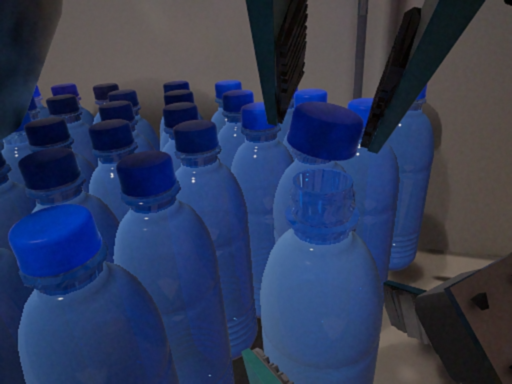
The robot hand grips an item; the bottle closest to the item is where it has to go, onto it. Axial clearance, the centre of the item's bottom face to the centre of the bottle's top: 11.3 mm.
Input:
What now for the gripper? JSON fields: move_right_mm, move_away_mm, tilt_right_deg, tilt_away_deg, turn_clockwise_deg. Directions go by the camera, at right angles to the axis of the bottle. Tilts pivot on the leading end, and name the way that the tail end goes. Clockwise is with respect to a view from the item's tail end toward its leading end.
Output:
{"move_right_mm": 0.8, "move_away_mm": -10.4, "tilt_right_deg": -13, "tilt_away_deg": 2, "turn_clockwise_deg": 0}

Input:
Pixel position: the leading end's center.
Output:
[321, 144]

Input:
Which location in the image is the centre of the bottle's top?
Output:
[322, 179]

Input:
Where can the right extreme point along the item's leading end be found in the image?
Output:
[356, 151]

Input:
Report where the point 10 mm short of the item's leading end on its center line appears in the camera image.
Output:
[327, 121]

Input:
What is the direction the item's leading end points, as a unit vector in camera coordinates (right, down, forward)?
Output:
[-0.15, 0.84, 0.52]

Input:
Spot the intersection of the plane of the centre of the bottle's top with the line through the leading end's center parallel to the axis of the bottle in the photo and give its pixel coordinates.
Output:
[320, 169]
